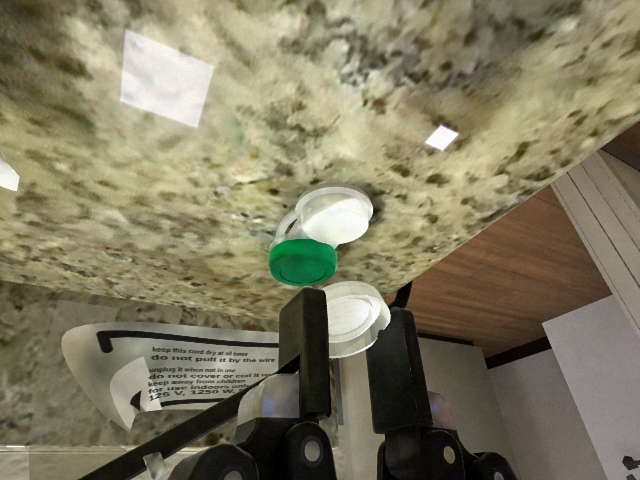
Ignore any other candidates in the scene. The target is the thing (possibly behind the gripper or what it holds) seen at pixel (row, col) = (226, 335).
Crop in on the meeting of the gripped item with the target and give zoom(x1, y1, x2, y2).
zoom(240, 150, 460, 370)
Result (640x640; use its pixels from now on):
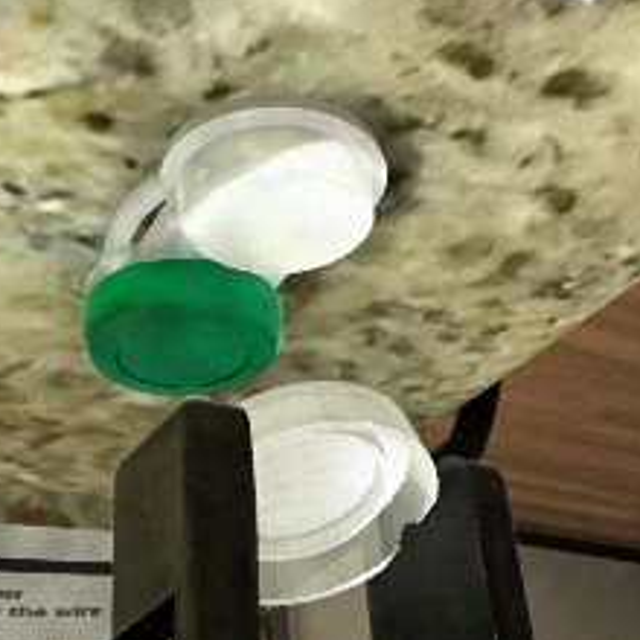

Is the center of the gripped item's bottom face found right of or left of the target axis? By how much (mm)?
left, 1 mm

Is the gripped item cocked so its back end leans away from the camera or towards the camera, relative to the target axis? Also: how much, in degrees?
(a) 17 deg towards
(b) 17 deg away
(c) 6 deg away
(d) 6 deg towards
a

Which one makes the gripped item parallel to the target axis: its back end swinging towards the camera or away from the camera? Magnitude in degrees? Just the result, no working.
away, 17 deg

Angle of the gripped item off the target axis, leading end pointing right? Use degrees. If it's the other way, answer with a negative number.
-11

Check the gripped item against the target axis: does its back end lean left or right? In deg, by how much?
right, 11 deg

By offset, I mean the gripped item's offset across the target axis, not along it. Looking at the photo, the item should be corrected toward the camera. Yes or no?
Yes

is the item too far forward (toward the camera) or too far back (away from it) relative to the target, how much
too far back, 6 mm

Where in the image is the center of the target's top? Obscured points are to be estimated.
[277, 223]

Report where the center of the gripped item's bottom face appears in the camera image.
[292, 474]

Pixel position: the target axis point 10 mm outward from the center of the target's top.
[282, 283]

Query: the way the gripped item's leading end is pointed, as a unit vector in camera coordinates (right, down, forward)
[-0.20, -0.59, 0.78]

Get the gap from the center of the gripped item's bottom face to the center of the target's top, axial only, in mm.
35 mm

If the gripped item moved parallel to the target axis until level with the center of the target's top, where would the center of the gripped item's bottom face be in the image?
[274, 247]

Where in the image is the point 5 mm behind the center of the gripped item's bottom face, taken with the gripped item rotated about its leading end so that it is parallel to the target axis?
[296, 513]
